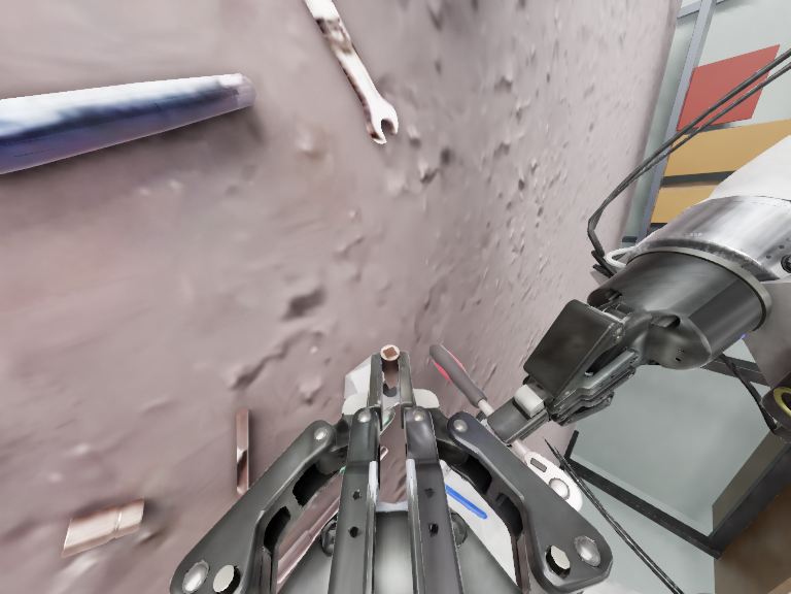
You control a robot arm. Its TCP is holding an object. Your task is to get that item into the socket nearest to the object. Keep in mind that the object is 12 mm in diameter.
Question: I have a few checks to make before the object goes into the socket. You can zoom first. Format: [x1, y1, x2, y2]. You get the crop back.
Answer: [330, 330, 440, 440]
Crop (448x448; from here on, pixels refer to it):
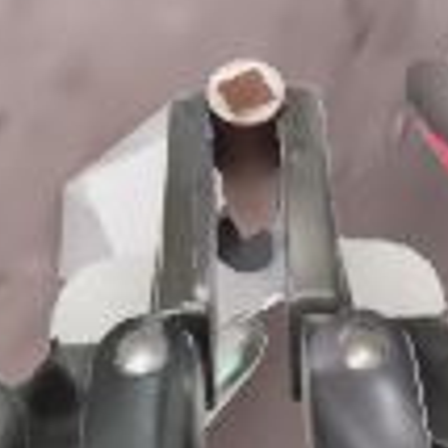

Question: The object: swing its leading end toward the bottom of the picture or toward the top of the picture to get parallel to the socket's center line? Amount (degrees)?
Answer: up, 22 degrees

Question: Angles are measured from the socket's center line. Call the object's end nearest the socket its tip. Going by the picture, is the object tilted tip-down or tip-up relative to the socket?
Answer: tip-down

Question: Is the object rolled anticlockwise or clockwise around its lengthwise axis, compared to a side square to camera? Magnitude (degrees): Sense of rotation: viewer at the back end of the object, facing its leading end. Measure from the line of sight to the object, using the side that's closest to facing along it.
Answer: anticlockwise, 25 degrees

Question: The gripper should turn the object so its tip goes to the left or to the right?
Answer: So the tip goes to the left.

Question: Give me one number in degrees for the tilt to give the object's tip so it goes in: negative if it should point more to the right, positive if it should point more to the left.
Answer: +6°

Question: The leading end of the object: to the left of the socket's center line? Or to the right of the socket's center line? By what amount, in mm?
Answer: left, 0.5 mm
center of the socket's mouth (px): (247, 233)
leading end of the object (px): (251, 217)
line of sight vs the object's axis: 30 degrees
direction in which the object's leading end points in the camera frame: [0.01, 0.76, 0.65]
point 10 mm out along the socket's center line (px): (252, 225)

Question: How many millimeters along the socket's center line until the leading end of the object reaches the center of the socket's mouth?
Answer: Unclear when looking along the axis: probably 10 to 30 mm. A look from the side would help.
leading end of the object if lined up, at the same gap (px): (254, 221)
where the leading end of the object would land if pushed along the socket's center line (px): (245, 230)
